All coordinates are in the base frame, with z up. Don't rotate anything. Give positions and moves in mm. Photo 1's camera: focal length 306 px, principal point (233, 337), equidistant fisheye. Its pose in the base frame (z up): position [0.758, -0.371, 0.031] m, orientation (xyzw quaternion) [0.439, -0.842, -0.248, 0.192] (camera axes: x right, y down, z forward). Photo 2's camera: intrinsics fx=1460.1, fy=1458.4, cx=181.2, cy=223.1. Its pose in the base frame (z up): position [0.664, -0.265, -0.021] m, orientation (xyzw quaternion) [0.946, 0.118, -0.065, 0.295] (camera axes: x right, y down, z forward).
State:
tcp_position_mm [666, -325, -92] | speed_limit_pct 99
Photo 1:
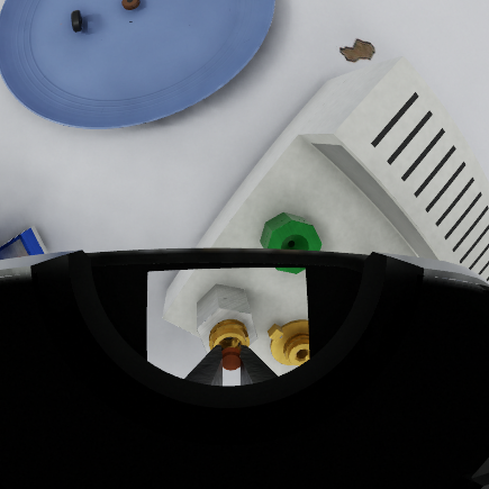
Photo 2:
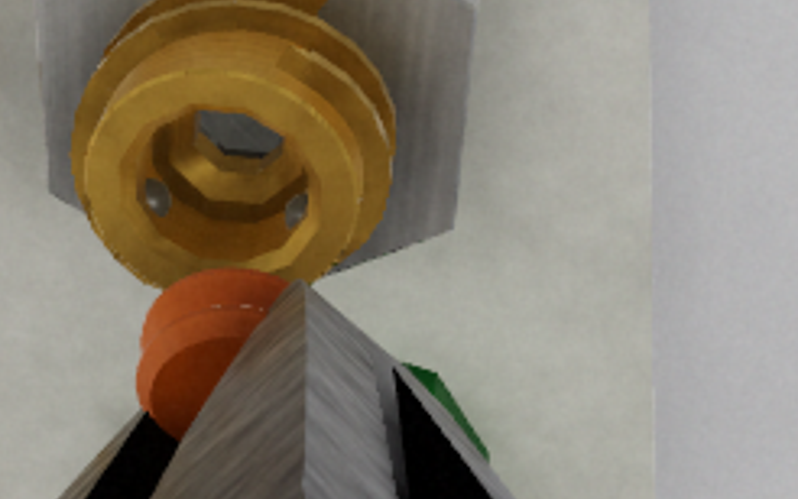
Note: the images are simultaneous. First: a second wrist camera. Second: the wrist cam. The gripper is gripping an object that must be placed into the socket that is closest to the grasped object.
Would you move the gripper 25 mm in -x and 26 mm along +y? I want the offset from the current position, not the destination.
[-25, 26, 0]
